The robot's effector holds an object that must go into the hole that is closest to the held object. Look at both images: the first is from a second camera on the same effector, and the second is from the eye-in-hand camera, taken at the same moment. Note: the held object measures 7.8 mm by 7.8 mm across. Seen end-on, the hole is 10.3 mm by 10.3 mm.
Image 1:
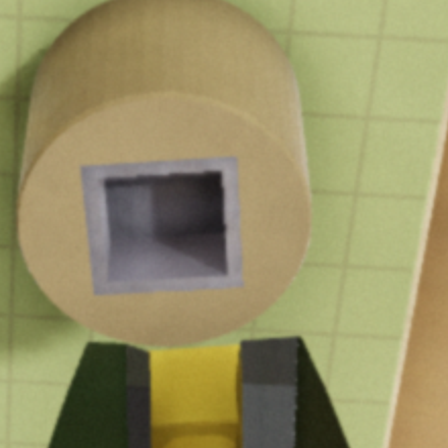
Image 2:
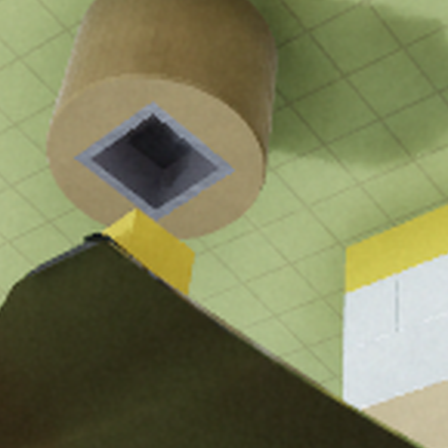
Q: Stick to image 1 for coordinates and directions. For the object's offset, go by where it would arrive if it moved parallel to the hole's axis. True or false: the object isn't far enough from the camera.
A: False

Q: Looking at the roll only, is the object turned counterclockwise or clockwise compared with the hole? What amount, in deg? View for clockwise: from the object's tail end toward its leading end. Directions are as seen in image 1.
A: Counterclockwise, 1°

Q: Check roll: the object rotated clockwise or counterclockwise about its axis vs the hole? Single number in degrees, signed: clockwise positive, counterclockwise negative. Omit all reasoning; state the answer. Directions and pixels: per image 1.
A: -1
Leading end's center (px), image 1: (199, 388)
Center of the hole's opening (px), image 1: (163, 227)
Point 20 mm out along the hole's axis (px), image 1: (162, 368)
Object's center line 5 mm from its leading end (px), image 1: (200, 427)
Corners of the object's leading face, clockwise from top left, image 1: (144, 351), (246, 343), (253, 425), (154, 431)
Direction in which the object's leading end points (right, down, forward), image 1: [0.06, -0.58, 0.81]
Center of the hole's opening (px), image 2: (154, 163)
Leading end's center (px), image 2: (139, 247)
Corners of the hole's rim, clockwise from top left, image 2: (90, 159), (153, 114), (219, 168), (155, 210)
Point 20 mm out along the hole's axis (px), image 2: (128, 297)
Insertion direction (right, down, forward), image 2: [0.15, -0.65, 0.75]
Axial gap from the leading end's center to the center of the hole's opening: 17.5 mm
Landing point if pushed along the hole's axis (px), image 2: (161, 133)
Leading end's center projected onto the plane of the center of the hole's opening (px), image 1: (197, 265)
